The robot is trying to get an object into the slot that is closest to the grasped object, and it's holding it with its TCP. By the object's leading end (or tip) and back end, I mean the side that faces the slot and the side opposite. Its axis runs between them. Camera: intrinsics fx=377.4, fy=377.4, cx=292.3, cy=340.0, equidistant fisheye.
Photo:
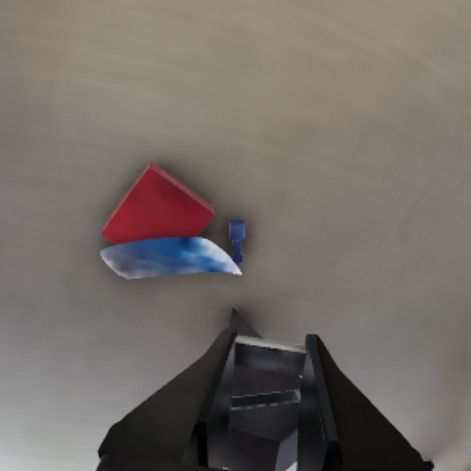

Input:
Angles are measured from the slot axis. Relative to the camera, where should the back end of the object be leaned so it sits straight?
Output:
Toward the camera
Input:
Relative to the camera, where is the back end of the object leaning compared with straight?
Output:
Away from the camera
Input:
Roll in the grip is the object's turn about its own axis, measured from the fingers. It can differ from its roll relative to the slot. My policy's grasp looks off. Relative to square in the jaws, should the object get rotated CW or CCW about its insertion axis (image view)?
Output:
CCW
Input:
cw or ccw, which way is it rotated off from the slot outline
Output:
cw
